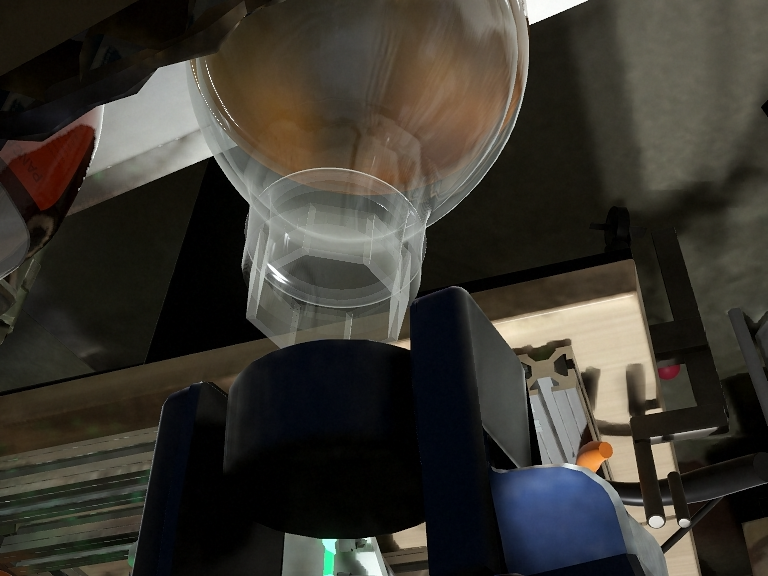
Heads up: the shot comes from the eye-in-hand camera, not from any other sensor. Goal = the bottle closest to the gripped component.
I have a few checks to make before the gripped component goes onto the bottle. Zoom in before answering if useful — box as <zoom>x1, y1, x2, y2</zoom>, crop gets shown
<zoom>160, 180, 520, 540</zoom>
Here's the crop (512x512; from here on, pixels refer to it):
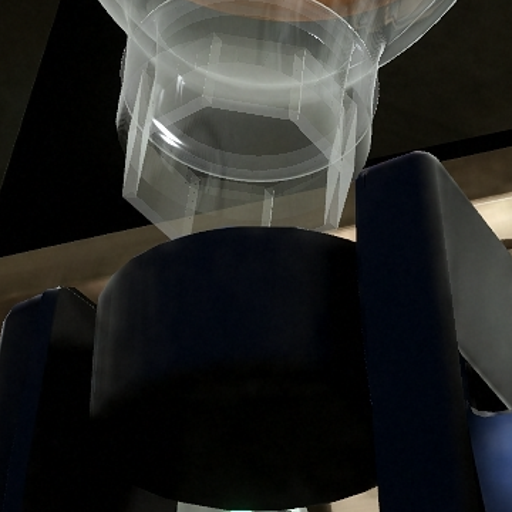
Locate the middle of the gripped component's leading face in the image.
(260, 317)
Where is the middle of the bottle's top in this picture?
(235, 183)
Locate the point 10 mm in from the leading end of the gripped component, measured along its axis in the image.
(259, 415)
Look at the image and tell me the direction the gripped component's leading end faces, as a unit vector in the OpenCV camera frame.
[-0.03, -0.78, 0.62]
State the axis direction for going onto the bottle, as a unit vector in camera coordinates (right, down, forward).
[0.04, -0.71, 0.70]
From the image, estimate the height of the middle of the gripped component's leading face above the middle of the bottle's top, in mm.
17.4 mm
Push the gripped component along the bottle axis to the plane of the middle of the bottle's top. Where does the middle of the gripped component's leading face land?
(272, 181)
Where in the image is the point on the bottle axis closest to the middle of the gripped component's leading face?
(218, 319)
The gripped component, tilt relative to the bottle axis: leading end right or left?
left
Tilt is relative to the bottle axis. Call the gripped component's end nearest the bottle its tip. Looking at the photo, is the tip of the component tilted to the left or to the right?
To the left.
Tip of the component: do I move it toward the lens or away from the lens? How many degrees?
Away from the lens, 6°
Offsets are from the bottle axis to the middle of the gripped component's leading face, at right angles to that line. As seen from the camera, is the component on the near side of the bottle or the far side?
near
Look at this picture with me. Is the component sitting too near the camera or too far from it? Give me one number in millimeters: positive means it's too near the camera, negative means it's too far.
+1.0 mm
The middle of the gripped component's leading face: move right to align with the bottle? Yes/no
no
